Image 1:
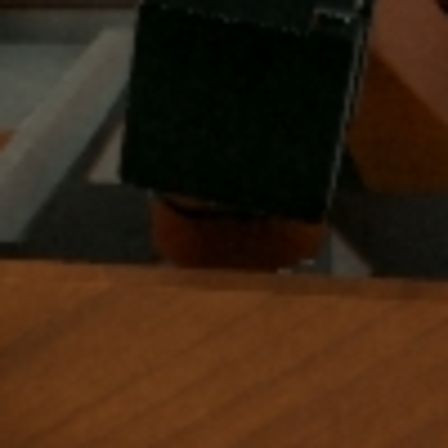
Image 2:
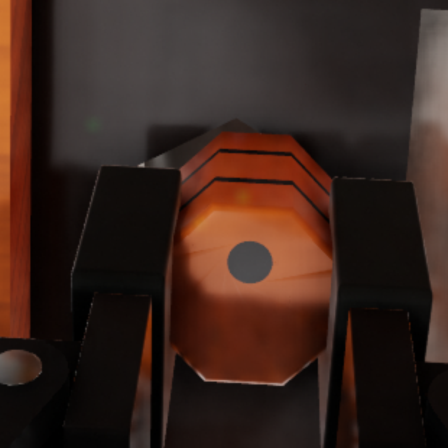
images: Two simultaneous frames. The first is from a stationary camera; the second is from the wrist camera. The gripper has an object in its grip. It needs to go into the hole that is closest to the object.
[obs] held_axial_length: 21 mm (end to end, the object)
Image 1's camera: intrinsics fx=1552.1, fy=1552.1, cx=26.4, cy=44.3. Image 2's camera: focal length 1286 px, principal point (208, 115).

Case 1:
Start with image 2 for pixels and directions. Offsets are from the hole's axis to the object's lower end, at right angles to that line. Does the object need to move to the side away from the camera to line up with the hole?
Yes
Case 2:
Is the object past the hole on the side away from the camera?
No
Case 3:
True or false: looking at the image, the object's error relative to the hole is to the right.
True
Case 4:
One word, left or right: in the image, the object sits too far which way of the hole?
right
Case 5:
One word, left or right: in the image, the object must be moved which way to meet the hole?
left
